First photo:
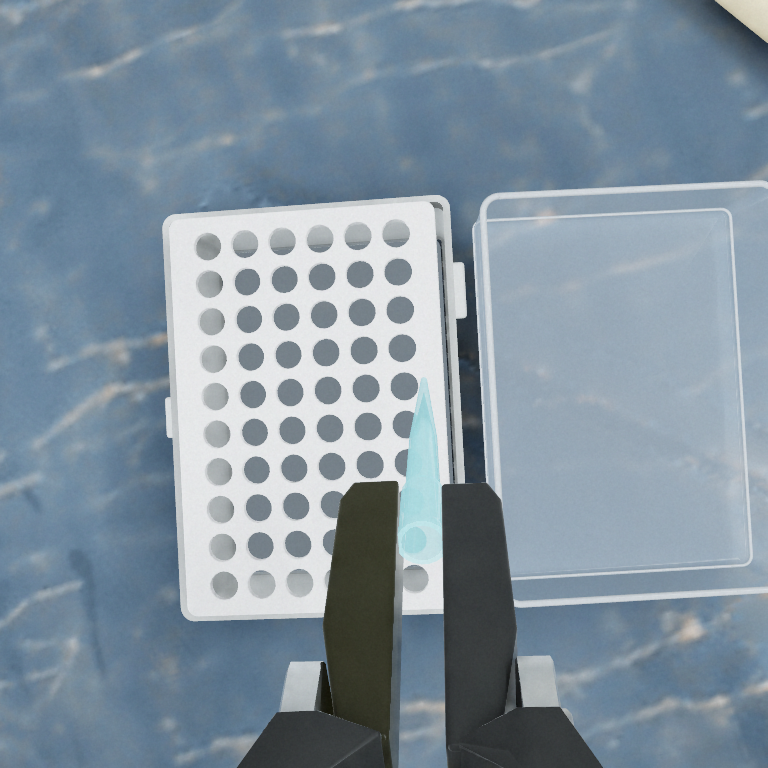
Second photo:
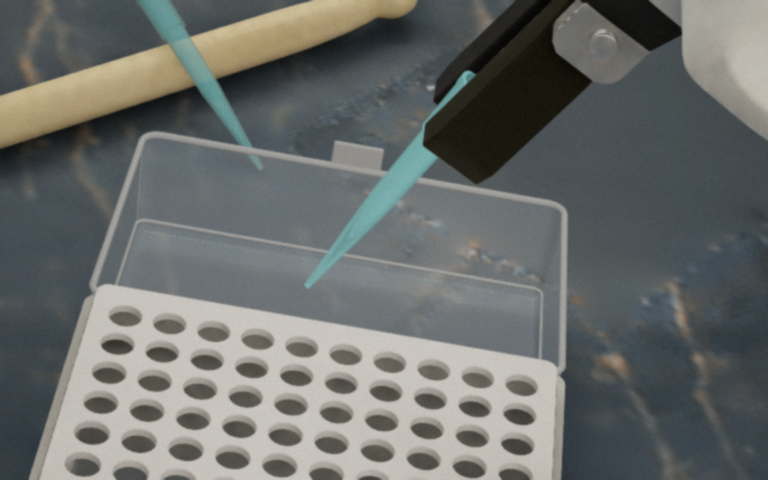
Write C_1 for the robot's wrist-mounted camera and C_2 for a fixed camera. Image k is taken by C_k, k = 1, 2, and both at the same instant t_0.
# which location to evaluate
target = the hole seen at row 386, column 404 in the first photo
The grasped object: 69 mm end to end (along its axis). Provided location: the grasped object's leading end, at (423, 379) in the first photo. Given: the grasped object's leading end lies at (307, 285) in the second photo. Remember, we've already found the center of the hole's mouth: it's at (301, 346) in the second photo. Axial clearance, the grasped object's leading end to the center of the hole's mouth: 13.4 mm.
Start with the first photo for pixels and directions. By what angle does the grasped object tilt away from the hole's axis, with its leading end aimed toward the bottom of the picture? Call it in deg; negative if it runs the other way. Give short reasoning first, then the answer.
Leading end at (423, 379)
50 mm back along its center line: (422, 483)
If it were straight, that would be at (415, 375)
The difference has a component of 109.9 px toward the bottom of the picture
At about 5.11 px/mm, that's 109.9 / 5.11 = 21.5 mm
Its back end leans asin(21.5 / 50) = 25° that way, so its leading end points toward the top of the picture
Answer: -25
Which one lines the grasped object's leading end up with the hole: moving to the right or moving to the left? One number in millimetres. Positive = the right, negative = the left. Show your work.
Leading end at (423, 379), hole at (404, 386)
Gap along the axis ≈ 13.4 mm
Pushed straight in, it lands at (425, 380)
Its miss has a component of 21.6 px to the right
Scale that way ≈ 3.66 px/mm
Offset = 21.6 / 3.66 = 5.9 mm
Answer: -5.9
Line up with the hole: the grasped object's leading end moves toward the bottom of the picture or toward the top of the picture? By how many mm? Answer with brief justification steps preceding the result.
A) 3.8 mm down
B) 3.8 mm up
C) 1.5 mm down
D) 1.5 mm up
Leading end at (423, 379), hole at (404, 386)
Gap along the axis ≈ 13.4 mm
Pushed straight in, it lands at (425, 380)
Its miss has a component of 5.5 px toward the top of the picture
Scale that way ≈ 3.66 px/mm
Offset = 5.5 / 3.66 = 1.5 mm
Answer: C
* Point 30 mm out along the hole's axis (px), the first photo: (396, 385)
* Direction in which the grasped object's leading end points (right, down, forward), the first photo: [0.05, -0.42, 0.91]
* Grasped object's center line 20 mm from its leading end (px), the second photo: (354, 230)
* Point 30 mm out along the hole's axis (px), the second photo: (318, 245)
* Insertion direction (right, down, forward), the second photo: [-0.15, 0.79, 0.59]
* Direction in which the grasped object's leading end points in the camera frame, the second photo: [-0.56, 0.64, 0.52]
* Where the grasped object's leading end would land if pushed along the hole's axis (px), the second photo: (299, 330)
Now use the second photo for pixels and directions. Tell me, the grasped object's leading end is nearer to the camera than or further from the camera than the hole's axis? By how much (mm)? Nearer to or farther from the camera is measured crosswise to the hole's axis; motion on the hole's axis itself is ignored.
6.0 mm further
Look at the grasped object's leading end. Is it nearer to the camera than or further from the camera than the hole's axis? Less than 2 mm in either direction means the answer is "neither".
Further
